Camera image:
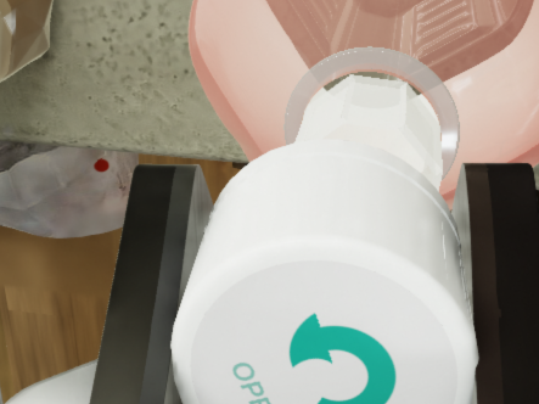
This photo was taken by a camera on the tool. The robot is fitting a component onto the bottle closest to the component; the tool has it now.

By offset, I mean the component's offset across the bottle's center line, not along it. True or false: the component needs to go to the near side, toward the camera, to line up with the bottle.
False

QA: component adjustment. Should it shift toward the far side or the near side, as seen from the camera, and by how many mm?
Far side, 6.4 mm

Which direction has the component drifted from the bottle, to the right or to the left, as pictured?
It has drifted to the left.

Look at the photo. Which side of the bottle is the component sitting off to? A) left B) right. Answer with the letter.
A
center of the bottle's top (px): [363, 188]
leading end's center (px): [331, 257]
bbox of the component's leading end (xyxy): [205, 138, 460, 359]
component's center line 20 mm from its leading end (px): [323, 358]
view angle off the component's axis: 30.3°
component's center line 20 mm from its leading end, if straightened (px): [310, 363]
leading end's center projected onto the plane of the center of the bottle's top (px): [353, 150]
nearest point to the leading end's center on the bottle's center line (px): [345, 303]
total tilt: 4.2°
